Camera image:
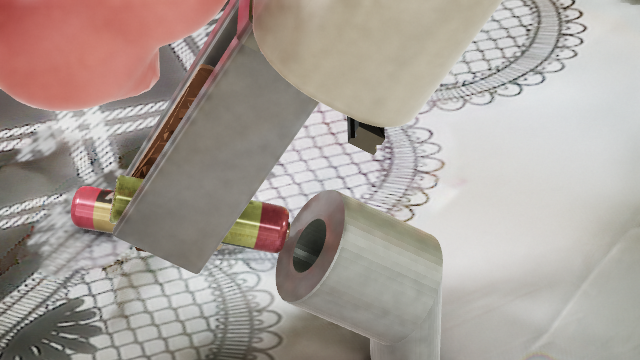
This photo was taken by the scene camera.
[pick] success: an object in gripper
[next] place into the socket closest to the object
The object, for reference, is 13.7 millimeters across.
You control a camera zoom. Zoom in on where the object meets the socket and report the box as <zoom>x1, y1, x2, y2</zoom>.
<zoom>220, 180, 350, 310</zoom>
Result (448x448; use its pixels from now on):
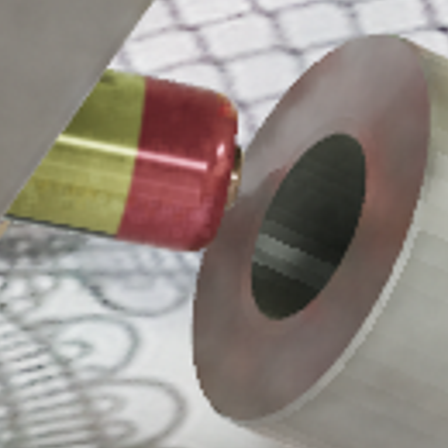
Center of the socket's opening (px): (308, 226)
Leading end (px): (237, 178)
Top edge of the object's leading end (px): (251, 106)
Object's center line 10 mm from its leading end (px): (117, 155)
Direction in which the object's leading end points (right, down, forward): [0.97, 0.19, 0.12]
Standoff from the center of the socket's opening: 6.7 mm
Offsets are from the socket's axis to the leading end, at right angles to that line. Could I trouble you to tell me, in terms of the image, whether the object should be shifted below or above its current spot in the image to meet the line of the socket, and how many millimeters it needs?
Below, 1.2 mm
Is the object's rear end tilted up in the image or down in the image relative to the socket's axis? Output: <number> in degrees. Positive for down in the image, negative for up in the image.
13
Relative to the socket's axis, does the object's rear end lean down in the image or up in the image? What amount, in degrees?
13 deg down
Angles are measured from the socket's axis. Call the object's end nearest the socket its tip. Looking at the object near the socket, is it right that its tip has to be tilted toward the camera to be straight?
No
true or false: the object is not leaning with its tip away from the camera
true
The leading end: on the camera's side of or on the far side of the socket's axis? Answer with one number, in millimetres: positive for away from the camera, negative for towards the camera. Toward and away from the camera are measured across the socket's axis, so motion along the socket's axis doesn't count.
1.9
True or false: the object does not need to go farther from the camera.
True
